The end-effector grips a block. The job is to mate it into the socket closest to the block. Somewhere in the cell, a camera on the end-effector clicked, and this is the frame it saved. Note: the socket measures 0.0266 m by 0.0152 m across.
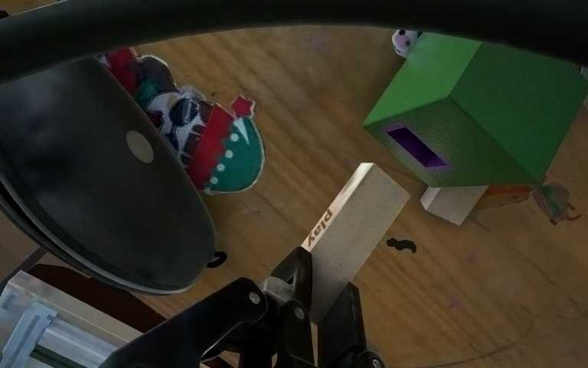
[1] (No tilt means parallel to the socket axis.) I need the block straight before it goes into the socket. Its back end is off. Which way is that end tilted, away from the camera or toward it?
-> Away from the camera.
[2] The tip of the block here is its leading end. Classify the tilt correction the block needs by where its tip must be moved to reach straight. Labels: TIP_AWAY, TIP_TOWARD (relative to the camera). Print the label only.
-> TIP_AWAY
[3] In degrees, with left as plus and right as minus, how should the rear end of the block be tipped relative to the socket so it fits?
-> -3°
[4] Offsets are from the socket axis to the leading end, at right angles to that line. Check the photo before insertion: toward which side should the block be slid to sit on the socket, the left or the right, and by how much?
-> The right, 4.2 mm
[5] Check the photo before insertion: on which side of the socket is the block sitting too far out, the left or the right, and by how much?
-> The left, 4.2 mm
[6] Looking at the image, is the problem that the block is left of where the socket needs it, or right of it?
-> It's left of it.
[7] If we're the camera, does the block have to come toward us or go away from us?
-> toward us
